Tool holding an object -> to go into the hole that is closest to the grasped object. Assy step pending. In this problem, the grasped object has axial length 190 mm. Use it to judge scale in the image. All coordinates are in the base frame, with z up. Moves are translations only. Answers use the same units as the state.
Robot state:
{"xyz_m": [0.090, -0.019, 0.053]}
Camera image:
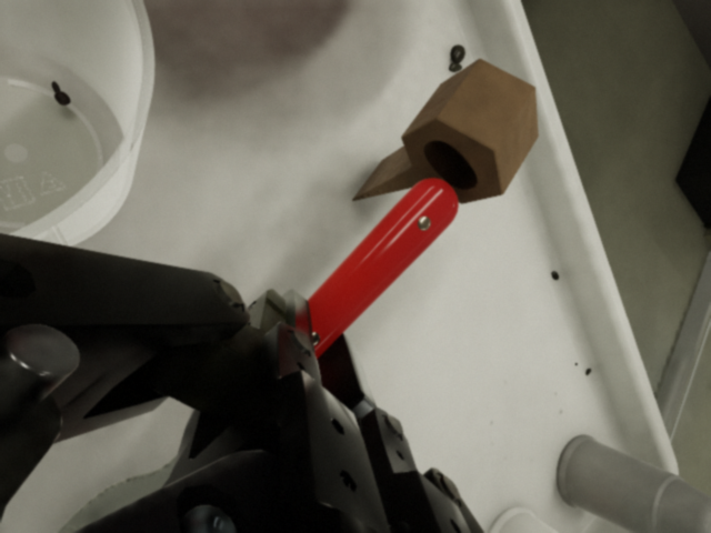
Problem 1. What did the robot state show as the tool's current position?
[0.090, -0.019, 0.053]
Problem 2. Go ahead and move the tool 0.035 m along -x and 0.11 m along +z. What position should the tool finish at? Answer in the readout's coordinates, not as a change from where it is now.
[0.055, -0.019, 0.163]
